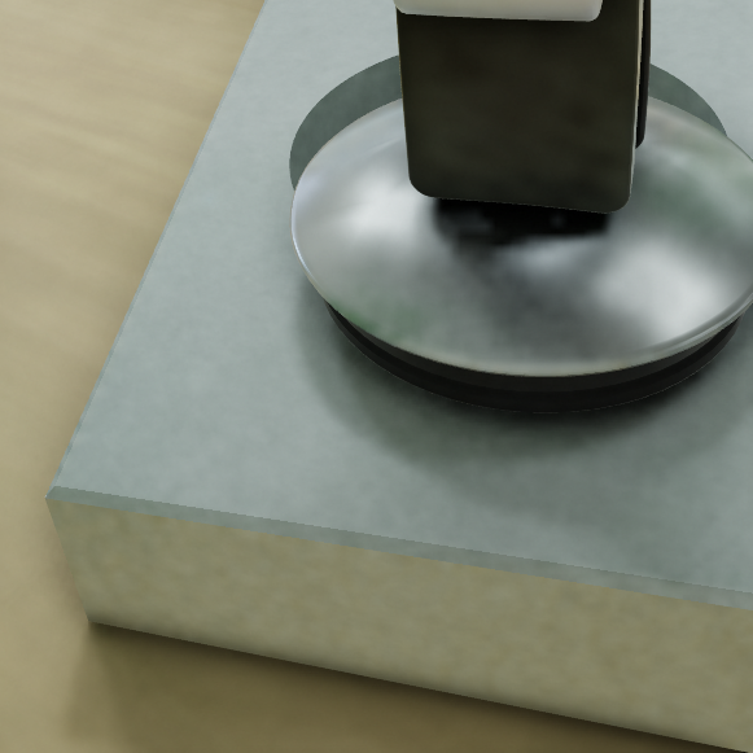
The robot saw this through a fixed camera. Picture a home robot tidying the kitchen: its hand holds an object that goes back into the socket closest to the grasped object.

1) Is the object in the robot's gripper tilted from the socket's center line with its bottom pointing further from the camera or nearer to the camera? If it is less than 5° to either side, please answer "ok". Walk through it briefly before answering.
Bottom at (521, 261)
10 mm back along its center line: (520, 192)
If it were straight, that would be at (518, 192)
The difference has a component of 0.6 px further from the camera
At about 5.72 px/mm, that's 0.6 / 5.72 = 0.1 mm
Its back end leans asin(0.1 / 10) = 1° that way, so its bottom points nearer to the camera
Final answer: ok
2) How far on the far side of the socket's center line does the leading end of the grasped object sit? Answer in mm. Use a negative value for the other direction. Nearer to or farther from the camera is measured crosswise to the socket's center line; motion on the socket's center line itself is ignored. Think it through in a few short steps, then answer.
Bottom at (521, 261), socket at (497, 146)
Gap along the axis ≈ 1.5 mm
Pushed straight in, it lands at (521, 271)
Its miss has a component of 124.7 px nearer to the camera
Scale that way ≈ 5.18 px/mm
Offset = 124.7 / 5.18 = 24.1 mm
Final answer: -24.1
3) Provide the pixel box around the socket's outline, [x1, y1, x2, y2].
[289, 36, 731, 287]
